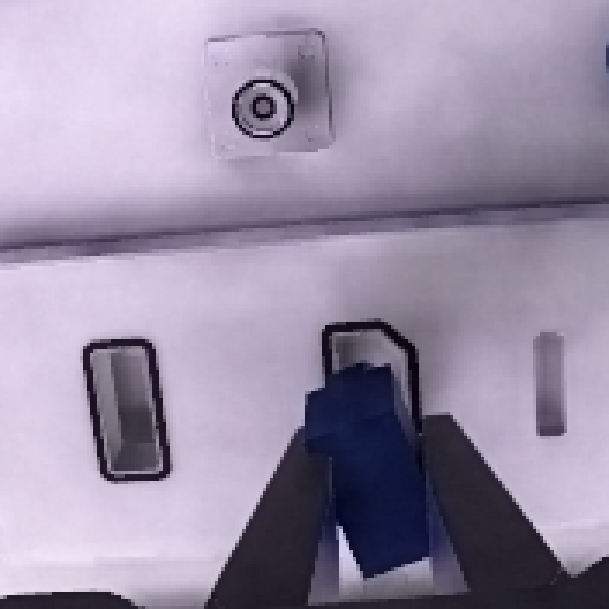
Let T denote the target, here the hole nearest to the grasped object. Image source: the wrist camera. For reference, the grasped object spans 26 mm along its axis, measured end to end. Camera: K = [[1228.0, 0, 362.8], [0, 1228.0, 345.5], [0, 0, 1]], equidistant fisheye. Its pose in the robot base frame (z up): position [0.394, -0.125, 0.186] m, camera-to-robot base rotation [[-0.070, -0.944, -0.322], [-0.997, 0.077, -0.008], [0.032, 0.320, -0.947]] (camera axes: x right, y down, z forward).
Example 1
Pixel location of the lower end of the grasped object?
(372, 415)
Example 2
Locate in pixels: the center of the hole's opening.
(372, 392)
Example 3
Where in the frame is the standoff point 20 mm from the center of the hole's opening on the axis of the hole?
(378, 445)
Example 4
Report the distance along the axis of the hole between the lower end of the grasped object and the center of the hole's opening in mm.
6.8 mm
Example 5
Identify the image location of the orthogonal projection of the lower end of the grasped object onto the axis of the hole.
(374, 409)
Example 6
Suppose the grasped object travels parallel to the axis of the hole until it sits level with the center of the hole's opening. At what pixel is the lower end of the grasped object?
(370, 398)
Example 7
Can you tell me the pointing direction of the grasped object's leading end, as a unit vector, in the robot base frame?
[0.02, -0.01, -1.00]
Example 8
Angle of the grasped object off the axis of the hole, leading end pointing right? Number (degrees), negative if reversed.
0.5
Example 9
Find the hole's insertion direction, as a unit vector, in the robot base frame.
[0.00, 0.00, -1.00]
